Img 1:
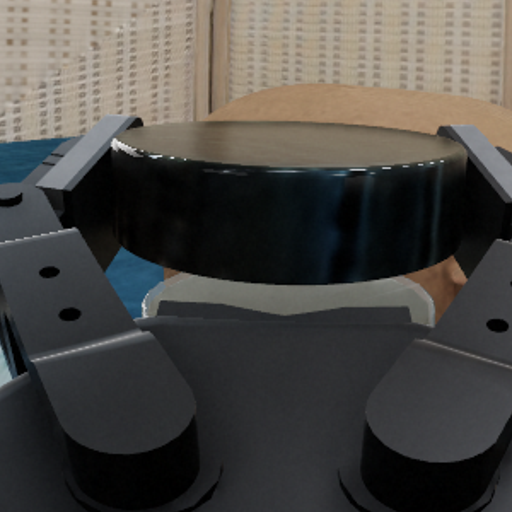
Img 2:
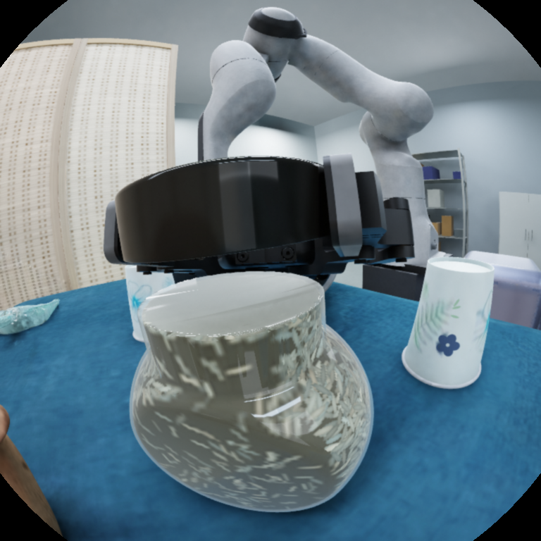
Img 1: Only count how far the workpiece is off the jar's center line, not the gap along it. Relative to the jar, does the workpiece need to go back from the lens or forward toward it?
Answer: Back from the lens, 4.2 mm.
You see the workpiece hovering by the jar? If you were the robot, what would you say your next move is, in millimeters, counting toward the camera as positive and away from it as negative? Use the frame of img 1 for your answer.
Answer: -4.2 mm
